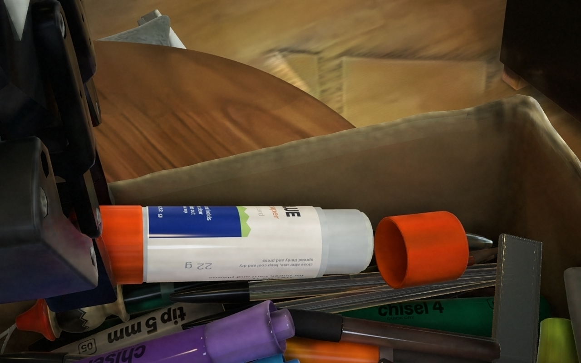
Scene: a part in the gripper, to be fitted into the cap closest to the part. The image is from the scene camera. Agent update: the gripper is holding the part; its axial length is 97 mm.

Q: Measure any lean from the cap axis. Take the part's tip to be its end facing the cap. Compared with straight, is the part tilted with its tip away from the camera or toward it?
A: It's tilted with its tip toward the camera.
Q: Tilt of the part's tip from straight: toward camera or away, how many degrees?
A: Toward, 4°
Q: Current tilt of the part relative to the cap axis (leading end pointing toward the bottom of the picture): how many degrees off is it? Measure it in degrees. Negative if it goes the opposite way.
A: 6
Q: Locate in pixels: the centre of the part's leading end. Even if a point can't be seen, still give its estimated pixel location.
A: [363, 241]
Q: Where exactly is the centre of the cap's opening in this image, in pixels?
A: [390, 253]
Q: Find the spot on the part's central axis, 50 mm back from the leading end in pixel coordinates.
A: [230, 240]
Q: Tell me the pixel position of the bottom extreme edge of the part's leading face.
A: [364, 271]
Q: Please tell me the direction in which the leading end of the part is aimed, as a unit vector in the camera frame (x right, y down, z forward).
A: [0.96, 0.02, 0.26]
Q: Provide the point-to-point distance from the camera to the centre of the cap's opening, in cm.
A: 26.4 cm
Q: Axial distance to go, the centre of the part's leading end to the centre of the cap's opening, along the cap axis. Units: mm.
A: 9.6 mm
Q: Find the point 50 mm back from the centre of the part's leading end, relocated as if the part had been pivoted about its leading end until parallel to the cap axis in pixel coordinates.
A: [233, 255]
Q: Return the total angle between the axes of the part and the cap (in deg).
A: 7 degrees
